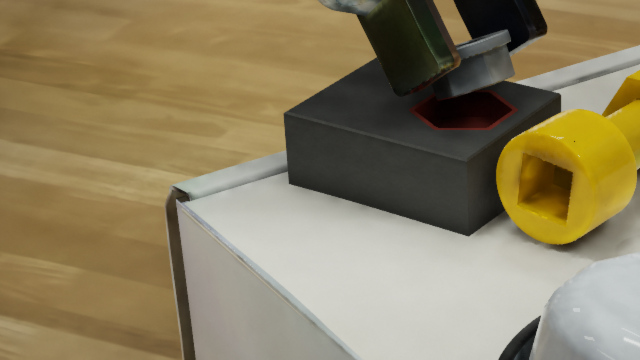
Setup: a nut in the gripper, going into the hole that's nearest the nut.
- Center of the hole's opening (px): (463, 109)
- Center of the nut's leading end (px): (476, 88)
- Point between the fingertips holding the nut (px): (474, 66)
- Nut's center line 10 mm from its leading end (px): (464, 51)
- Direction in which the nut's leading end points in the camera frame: [0.32, 0.94, 0.07]
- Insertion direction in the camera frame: [0.06, 0.89, 0.45]
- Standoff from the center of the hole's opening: 0.6 cm
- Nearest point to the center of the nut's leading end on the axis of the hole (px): (462, 87)
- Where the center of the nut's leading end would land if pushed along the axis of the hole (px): (477, 110)
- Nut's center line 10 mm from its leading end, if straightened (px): (475, 52)
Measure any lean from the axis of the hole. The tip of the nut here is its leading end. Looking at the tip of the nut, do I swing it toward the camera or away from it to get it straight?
Away
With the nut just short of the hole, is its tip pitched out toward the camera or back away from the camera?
Out toward the camera
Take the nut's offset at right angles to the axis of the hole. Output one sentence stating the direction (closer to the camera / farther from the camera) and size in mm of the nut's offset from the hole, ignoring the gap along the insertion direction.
The nut is 1 mm closer to the camera.
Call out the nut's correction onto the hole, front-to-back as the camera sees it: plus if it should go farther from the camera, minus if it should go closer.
+1 mm
